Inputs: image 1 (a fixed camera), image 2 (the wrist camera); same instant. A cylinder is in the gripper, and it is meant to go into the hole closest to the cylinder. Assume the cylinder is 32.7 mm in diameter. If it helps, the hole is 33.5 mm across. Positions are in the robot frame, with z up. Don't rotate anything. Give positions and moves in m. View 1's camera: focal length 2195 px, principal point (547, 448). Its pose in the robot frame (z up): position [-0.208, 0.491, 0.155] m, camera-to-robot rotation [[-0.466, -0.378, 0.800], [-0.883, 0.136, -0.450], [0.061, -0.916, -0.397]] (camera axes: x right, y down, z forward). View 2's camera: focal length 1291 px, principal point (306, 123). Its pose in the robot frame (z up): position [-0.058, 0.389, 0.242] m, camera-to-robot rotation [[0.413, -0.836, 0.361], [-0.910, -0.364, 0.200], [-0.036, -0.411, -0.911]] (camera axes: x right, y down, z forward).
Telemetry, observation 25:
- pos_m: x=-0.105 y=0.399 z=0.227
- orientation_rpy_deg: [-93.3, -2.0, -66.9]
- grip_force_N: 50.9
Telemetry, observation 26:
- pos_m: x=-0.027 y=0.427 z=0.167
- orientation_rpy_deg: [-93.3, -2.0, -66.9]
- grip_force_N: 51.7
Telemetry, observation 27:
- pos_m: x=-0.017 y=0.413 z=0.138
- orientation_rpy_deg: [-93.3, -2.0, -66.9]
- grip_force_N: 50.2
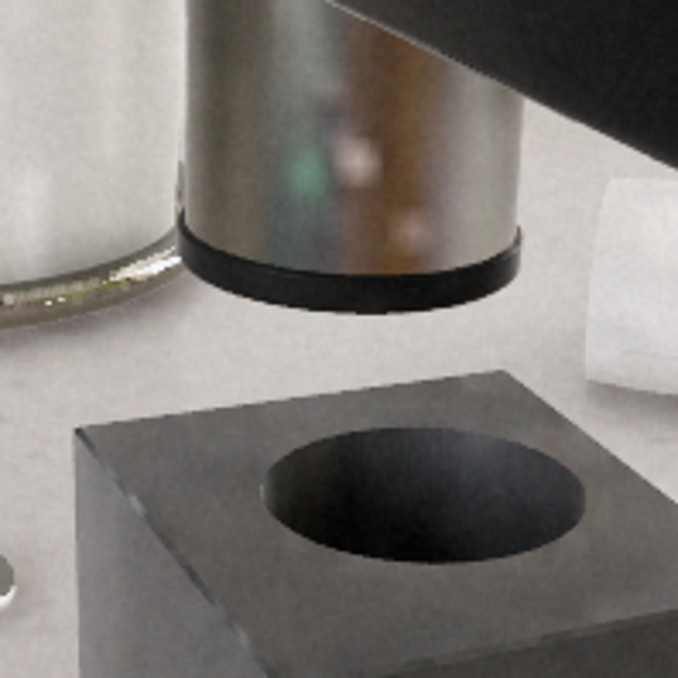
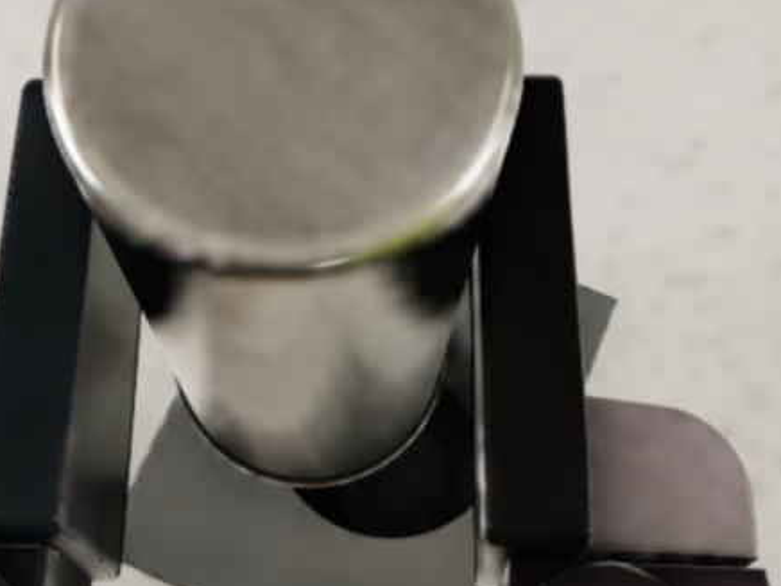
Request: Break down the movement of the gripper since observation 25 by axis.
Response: x=0.088 y=0.014 z=-0.089
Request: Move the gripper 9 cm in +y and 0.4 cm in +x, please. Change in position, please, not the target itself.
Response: x=0.004 y=0.090 z=0.000
